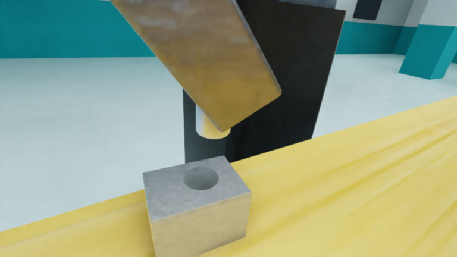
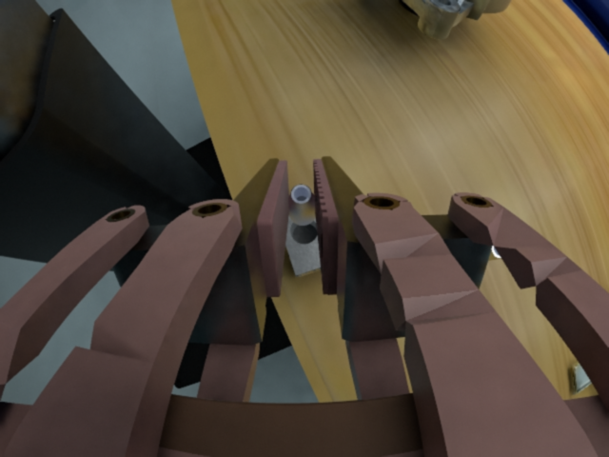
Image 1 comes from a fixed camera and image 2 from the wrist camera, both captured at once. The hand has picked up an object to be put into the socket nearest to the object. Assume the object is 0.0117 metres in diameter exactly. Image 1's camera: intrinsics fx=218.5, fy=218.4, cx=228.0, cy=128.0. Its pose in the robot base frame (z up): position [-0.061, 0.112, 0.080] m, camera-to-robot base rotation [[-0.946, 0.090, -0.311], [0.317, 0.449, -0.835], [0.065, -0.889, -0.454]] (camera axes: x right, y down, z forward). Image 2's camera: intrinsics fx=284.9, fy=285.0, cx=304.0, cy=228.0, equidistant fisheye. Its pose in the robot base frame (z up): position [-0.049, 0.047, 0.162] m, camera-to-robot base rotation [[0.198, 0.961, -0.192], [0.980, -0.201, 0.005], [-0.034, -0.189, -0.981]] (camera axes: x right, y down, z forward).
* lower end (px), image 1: (213, 130)
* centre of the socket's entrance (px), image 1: (201, 177)
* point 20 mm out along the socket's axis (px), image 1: (201, 131)
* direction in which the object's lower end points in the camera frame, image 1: [-0.07, 0.88, 0.47]
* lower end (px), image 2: (302, 212)
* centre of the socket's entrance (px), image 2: (304, 230)
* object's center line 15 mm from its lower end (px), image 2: (301, 202)
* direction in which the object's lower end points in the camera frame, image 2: [0.02, 0.19, 0.98]
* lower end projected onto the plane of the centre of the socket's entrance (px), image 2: (304, 222)
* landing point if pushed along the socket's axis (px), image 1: (211, 177)

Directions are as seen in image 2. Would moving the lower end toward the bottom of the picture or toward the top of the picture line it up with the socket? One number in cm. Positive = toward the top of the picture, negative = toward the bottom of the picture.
-0.39

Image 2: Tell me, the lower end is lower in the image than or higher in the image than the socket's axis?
higher
